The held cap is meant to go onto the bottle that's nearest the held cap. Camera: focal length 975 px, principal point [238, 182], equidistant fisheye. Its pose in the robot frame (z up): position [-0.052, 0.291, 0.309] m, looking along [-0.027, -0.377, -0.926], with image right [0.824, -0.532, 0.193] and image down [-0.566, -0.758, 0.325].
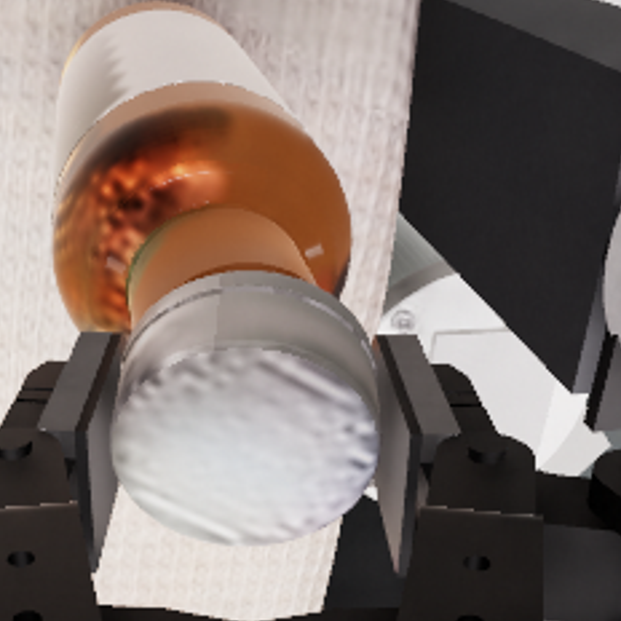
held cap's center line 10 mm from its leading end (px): [248, 418]
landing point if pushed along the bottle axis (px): [239, 355]
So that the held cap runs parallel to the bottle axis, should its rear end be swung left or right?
right
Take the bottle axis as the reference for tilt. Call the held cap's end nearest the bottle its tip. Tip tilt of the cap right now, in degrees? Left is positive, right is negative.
-12.9°
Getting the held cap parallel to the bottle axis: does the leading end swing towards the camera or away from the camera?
away
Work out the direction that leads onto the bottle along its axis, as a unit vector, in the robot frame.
[0.00, 0.00, -1.00]
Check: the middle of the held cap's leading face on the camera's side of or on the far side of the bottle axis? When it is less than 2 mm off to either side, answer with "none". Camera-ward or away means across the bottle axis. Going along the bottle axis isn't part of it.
none
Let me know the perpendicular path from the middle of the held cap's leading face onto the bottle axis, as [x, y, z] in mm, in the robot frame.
[0.0, 0.0, 0.0]
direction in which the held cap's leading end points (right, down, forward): [0.01, -0.43, 0.90]
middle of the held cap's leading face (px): [248, 379]
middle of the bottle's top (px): [239, 356]
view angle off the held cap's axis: 36.8 deg
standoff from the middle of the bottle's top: 7.7 mm
